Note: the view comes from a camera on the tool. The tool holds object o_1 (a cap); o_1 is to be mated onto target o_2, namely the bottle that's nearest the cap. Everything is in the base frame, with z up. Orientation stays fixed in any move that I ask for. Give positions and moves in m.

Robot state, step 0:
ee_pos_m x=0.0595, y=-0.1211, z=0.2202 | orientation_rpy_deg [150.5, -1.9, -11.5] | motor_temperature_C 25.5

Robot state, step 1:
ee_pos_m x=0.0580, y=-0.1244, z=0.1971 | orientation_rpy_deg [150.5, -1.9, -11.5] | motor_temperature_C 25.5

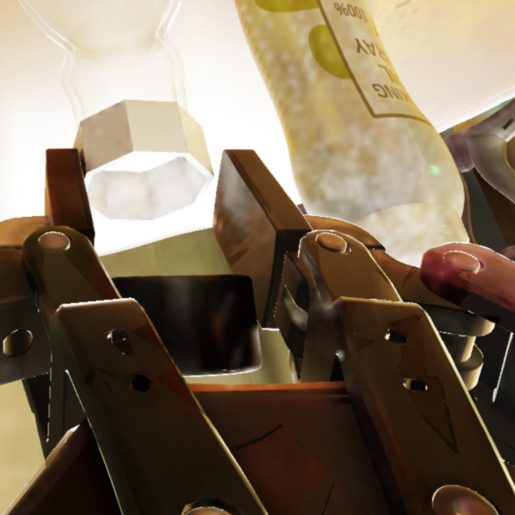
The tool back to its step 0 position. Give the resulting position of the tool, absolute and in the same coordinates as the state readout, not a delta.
x=0.0595, y=-0.1211, z=0.2202

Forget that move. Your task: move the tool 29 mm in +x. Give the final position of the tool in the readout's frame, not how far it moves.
x=0.0870, y=-0.1244, z=0.1971

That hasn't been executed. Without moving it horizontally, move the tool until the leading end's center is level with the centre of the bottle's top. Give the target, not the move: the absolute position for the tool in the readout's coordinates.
x=0.0580, y=-0.1244, z=0.1763

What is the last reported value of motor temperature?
25.5 C
